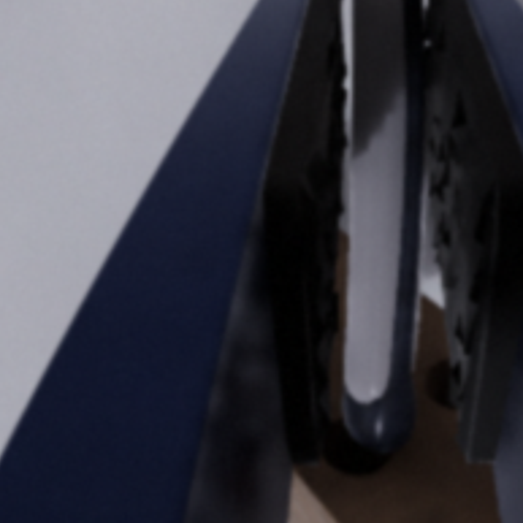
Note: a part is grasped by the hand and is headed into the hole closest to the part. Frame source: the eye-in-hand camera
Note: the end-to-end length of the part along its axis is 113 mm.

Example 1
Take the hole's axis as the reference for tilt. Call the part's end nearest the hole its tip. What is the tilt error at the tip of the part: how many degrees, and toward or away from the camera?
12° toward the camera
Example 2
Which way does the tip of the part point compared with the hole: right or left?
Left
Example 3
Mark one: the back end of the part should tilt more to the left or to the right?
left
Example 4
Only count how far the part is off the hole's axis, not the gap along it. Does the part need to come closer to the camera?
No.
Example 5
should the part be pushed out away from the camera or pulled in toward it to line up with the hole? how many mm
pushed out away from the camera, 0.9 mm
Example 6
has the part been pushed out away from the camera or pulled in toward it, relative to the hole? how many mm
pulled in toward the camera, 0.9 mm
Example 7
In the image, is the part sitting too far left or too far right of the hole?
Right
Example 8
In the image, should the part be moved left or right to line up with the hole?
Left
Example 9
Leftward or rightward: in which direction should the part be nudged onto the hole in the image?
Leftward
